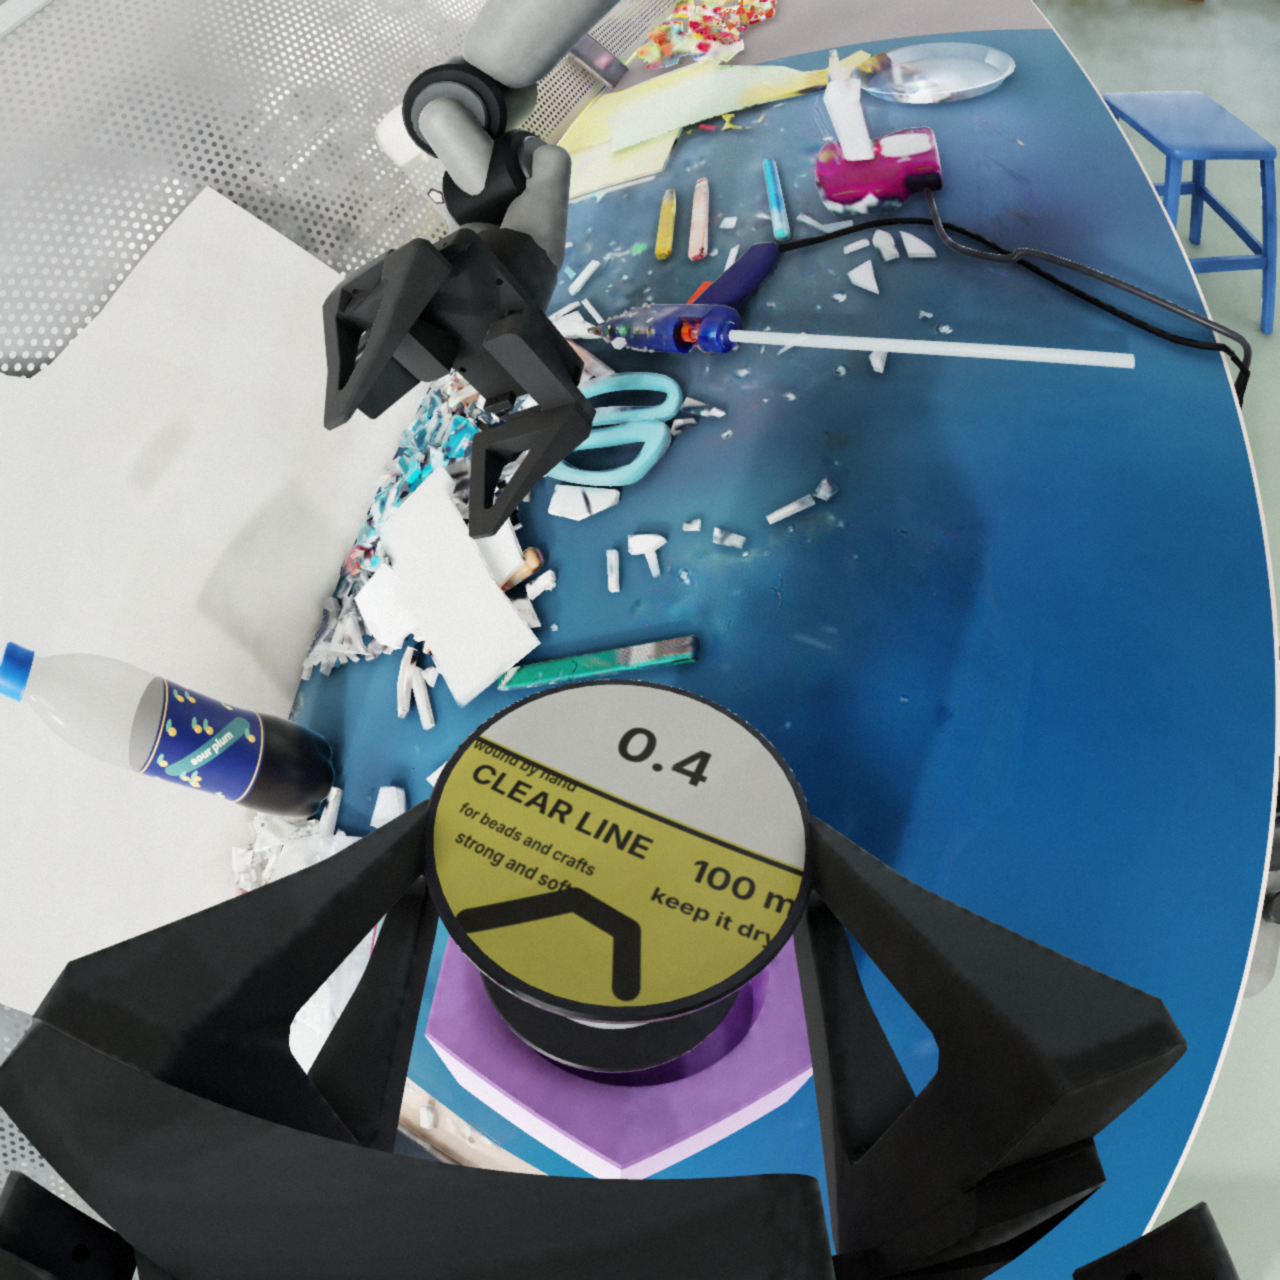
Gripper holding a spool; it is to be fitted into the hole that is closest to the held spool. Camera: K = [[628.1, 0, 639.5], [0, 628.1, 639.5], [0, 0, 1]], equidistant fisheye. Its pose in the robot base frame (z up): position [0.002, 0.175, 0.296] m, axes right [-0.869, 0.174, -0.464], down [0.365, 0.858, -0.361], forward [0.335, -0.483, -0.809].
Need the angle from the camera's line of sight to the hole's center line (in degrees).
27°

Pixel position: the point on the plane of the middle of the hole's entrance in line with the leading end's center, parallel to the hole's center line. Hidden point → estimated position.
(612, 956)

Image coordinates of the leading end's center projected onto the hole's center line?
(633, 944)

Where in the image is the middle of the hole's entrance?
(632, 957)

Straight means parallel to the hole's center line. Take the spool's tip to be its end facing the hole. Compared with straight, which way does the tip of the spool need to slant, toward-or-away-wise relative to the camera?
Toward the camera

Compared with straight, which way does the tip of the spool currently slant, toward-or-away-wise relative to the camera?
Away from the camera

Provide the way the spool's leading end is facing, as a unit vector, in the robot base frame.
[0.55, 0.28, -0.79]

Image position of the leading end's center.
(612, 943)

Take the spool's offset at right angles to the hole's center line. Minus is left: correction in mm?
5.3 mm

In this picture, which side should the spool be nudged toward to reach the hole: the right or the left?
It should be nudged toward the right.

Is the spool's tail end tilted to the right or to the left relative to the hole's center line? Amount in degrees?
Right, 1°

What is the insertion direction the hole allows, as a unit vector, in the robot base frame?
[0.53, 0.44, -0.73]

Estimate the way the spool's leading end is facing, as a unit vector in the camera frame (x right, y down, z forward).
[-0.06, 0.73, 0.68]

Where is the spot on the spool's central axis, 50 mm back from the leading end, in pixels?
(618, 858)
